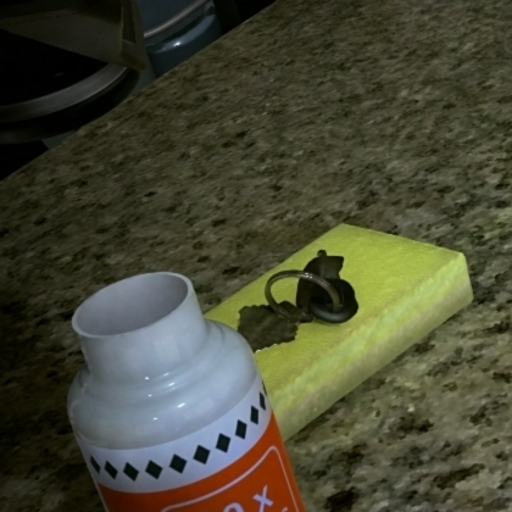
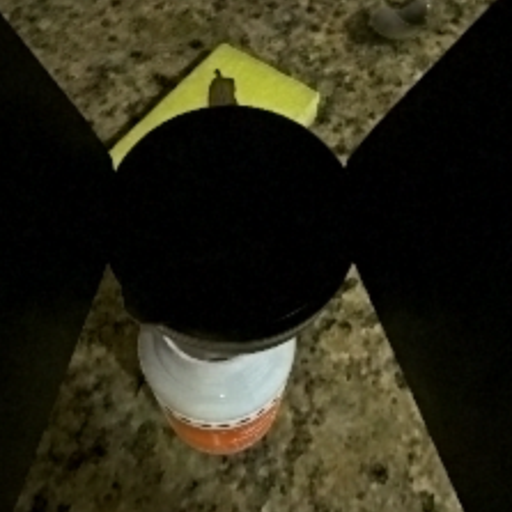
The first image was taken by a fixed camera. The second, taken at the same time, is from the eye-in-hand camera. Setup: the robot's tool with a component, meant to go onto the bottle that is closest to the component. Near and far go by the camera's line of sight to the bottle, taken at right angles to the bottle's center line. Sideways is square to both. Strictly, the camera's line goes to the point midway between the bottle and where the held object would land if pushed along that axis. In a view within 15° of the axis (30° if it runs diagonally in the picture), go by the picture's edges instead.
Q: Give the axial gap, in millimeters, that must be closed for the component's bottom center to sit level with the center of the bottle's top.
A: 61 mm

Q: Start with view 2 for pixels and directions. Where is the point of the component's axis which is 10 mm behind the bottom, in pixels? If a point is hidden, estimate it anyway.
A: (232, 218)

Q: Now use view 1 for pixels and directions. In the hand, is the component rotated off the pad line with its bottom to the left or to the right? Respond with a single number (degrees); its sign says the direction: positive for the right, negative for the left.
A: 1

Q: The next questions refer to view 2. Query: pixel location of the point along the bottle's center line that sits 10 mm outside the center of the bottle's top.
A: (213, 297)

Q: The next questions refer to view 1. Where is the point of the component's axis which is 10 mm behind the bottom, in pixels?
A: (39, 59)

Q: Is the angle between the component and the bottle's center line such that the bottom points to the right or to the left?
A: Right

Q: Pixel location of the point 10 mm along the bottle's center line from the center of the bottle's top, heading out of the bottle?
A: (119, 270)

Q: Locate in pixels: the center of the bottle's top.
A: (132, 303)

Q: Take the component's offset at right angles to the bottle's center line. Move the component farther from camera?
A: Yes

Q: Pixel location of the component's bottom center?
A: (56, 97)

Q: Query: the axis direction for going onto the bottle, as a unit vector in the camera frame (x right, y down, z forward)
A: [0.20, 0.86, 0.47]

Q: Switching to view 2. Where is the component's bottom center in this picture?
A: (231, 241)

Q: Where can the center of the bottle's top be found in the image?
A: (215, 310)

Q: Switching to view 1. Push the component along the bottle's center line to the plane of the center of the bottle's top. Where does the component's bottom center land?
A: (139, 323)

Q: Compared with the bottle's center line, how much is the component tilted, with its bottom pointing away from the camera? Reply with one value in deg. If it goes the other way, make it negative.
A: 6

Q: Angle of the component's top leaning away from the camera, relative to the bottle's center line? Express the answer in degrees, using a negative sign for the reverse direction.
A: -6

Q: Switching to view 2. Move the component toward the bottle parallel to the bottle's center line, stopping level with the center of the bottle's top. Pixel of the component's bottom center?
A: (233, 346)

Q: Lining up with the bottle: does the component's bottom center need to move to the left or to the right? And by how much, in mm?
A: 4 mm left
